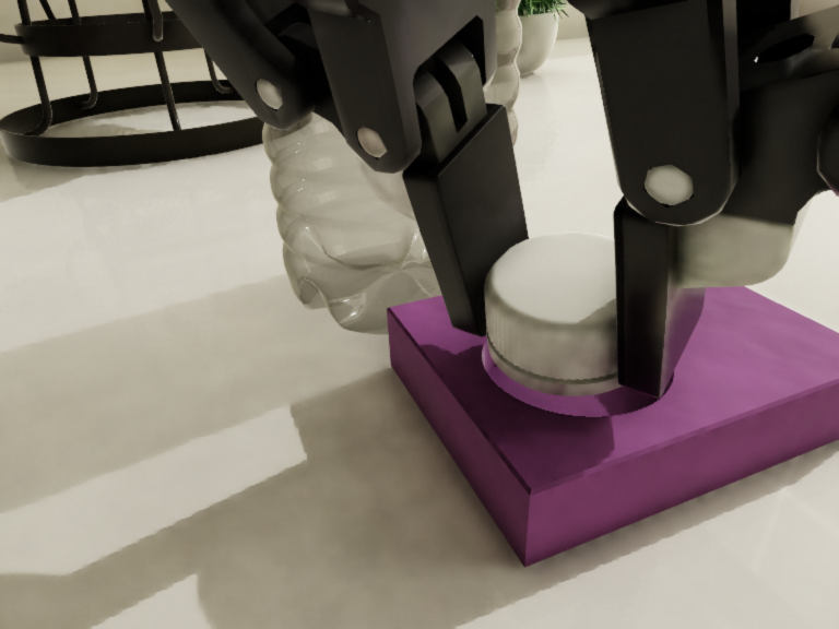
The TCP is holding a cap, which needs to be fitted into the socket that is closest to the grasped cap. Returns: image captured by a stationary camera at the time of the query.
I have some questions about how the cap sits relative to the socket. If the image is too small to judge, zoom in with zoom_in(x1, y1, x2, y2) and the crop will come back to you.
zoom_in(250, 180, 690, 620)
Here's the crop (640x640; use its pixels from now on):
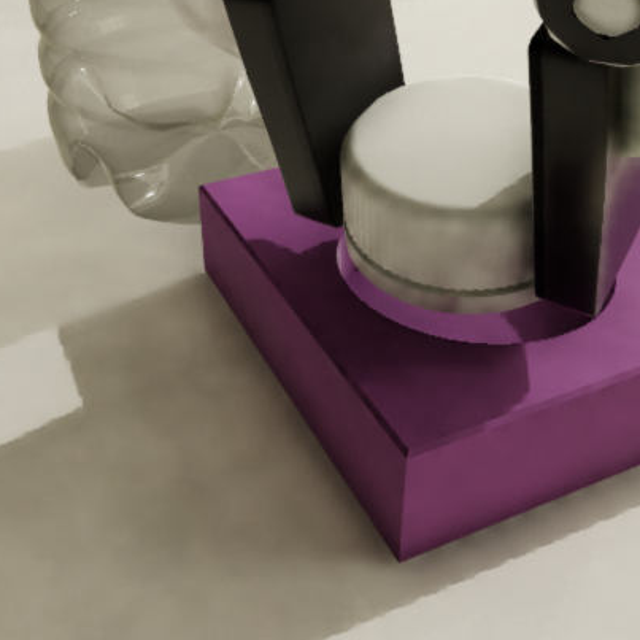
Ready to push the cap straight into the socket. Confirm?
No. Tilt the cap's top 3 degrees to the right and 10 degrees further from the camera, pivoting on its bottom. Shift the cap 2.2 mm further from the camera. Then slide it straight in.
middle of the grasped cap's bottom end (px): (462, 228)
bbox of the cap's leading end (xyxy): [345, 158, 586, 315]
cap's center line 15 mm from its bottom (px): (464, 134)
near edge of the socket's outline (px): (463, 341)
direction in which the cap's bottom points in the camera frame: [0.13, 0.77, 0.62]
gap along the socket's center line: 5.7 mm
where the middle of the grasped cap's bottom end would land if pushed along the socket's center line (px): (458, 265)
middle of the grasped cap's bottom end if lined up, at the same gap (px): (475, 221)
